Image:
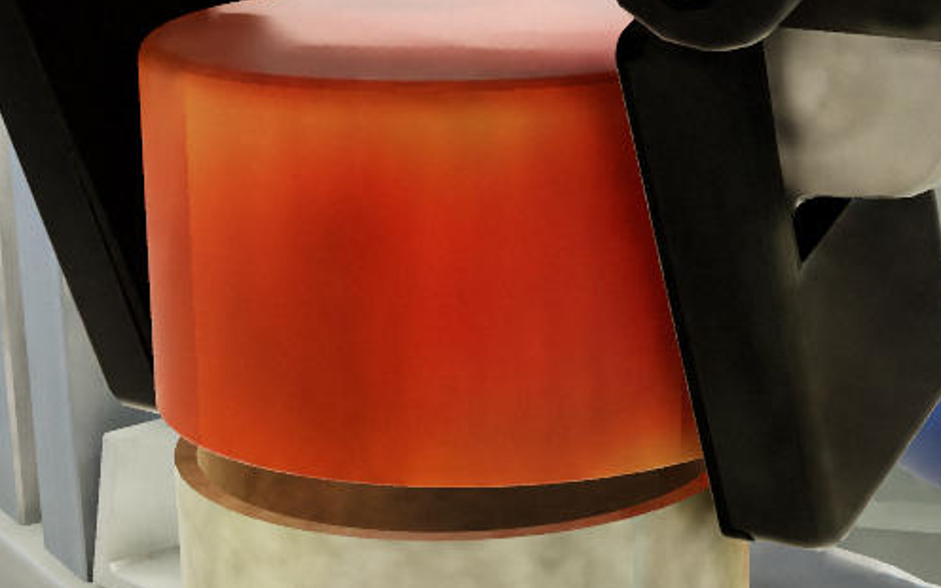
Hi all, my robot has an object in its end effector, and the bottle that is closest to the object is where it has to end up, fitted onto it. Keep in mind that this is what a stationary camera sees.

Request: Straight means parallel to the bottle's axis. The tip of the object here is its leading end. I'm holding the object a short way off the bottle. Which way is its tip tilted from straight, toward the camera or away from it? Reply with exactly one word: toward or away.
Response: toward
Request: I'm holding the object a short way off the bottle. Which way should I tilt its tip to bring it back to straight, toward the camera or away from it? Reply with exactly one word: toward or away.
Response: away
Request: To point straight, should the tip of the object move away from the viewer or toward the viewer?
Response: away
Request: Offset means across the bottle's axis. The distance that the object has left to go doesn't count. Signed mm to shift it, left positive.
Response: 1.2 mm
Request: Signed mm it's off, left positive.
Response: -1.2 mm
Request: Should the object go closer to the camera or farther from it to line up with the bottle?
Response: Closer
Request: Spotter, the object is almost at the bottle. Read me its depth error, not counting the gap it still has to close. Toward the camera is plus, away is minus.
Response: -3.3 mm
